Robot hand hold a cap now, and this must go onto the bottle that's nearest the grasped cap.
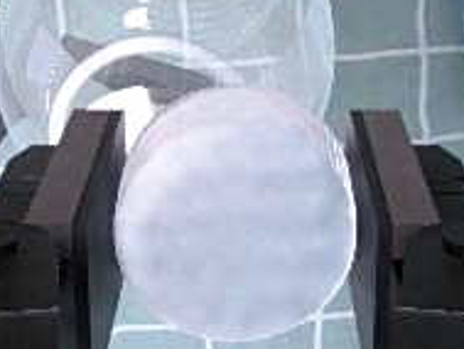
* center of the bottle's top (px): x=149, y=177
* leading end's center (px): x=236, y=191
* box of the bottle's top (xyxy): [51, 86, 247, 264]
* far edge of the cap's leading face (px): x=228, y=293
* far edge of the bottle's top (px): x=145, y=265
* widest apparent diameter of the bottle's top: 196 px
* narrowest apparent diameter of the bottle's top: 177 px
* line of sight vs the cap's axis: 25°
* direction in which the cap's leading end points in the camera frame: [-0.04, -0.29, 0.96]
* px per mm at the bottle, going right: 7.5
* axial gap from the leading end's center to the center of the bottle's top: 2.6 mm
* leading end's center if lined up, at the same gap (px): x=148, y=185
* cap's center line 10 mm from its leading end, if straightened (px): x=236, y=225
